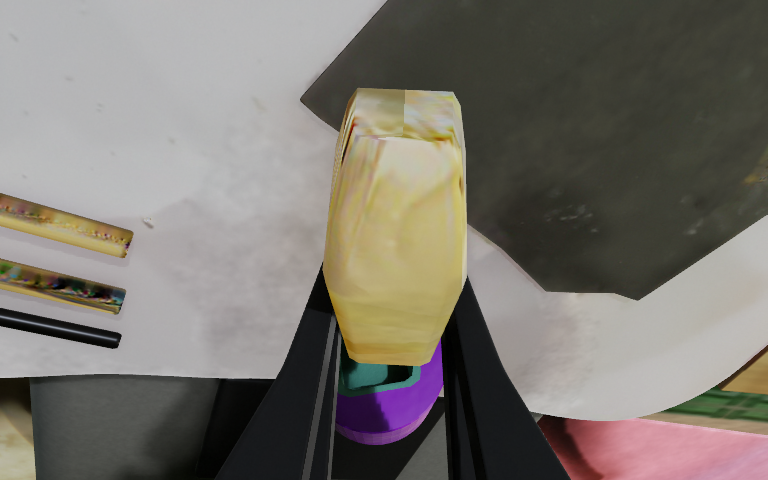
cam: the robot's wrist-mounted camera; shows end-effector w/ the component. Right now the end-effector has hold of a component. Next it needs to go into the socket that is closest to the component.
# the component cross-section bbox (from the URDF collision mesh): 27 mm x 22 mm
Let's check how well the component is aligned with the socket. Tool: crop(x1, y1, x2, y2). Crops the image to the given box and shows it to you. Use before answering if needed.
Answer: crop(230, 90, 550, 410)
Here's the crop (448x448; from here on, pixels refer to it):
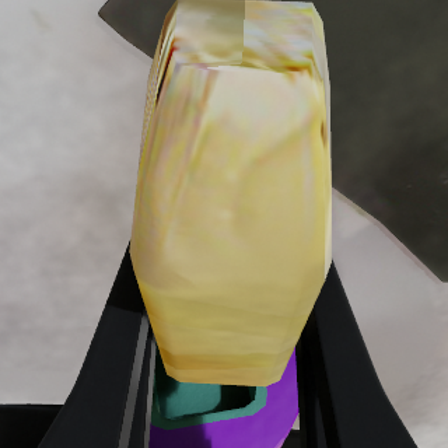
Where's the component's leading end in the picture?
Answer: [225, 336]
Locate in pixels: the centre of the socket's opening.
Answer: [202, 372]
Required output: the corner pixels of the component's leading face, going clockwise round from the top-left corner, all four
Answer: [170, 287], [285, 293], [283, 388], [162, 382]
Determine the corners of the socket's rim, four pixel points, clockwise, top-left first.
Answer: [147, 341], [243, 324], [259, 404], [158, 422]
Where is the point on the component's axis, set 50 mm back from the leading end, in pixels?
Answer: [229, 264]
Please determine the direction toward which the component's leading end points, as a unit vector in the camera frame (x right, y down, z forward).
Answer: [0.00, 0.40, 0.92]
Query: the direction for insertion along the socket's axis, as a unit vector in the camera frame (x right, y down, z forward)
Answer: [-0.01, 0.45, 0.90]
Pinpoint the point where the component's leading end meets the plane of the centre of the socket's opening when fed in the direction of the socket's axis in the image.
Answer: [222, 377]
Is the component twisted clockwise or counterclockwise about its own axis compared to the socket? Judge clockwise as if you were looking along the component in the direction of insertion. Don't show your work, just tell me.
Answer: Clockwise
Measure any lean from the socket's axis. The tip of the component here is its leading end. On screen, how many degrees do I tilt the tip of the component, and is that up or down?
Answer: 3°, down
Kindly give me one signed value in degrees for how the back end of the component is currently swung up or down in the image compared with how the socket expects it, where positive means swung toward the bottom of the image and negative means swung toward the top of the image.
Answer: +3°
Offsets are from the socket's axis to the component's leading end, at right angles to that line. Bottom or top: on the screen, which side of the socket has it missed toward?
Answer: bottom
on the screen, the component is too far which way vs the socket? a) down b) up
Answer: a
